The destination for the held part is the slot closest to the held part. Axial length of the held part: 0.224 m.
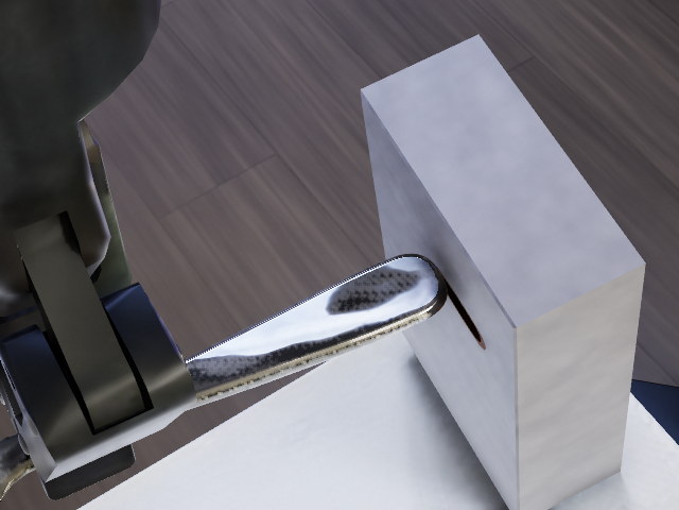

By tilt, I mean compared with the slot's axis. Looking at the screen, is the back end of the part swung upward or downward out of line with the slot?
upward
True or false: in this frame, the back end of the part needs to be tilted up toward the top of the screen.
False
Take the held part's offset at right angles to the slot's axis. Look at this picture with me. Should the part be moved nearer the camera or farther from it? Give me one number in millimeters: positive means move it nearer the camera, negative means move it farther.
-3 mm
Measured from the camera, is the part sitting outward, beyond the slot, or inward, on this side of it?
Inward
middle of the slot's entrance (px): x=460, y=308
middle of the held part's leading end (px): x=440, y=273
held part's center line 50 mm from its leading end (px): x=254, y=356
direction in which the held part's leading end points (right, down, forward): [0.90, -0.39, 0.18]
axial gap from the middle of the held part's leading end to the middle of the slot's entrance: 1 mm
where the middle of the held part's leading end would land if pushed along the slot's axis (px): x=444, y=272
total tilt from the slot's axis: 2.8°
